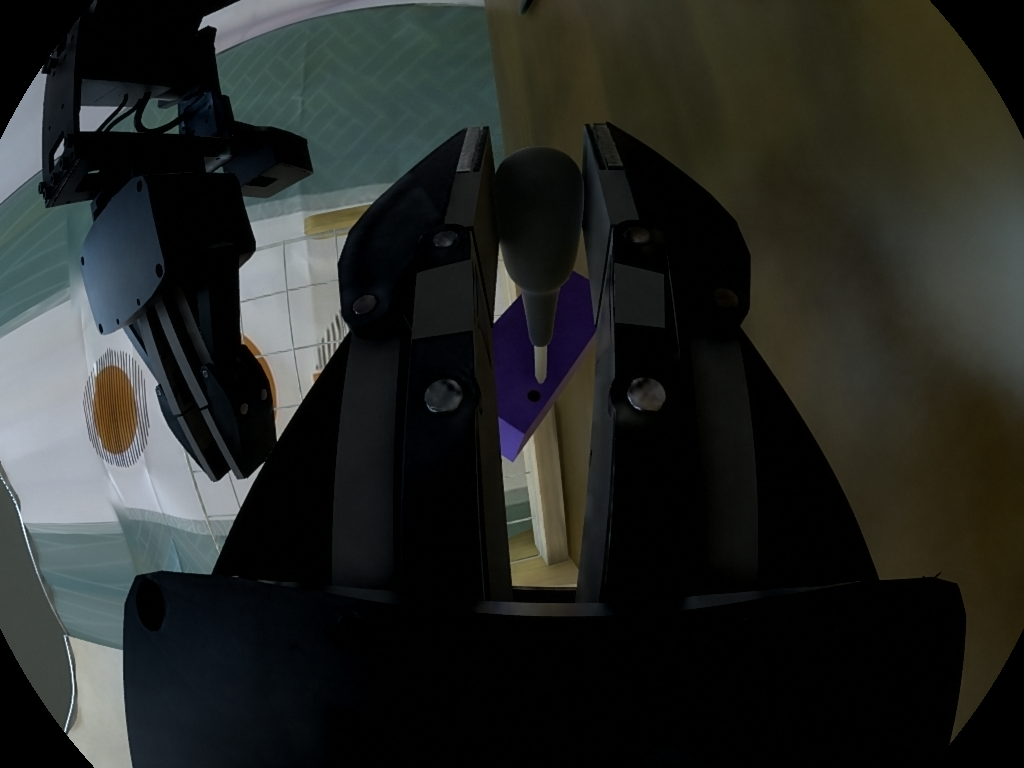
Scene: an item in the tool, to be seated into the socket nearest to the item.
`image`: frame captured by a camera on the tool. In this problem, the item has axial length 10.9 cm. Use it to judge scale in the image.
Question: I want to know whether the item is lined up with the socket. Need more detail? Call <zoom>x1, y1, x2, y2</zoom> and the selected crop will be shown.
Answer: <zoom>490, 320, 590, 420</zoom>
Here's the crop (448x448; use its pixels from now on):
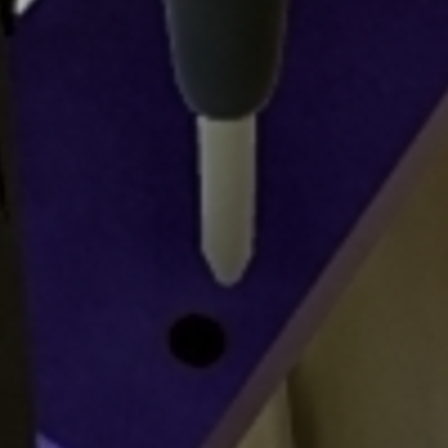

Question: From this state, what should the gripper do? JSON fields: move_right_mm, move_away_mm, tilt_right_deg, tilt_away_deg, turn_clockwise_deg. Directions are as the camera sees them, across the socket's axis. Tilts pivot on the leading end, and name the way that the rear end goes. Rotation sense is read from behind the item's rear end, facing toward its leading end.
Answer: {"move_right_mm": -0.6, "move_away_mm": -7.1, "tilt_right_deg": 9, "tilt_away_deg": 5, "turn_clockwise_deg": 0}
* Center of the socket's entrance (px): (197, 340)
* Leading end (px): (227, 274)
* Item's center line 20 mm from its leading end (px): (227, 173)
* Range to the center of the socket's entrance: 17.0 cm
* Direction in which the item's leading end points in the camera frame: [0.07, 0.44, 0.90]
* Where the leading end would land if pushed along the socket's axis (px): (224, 282)
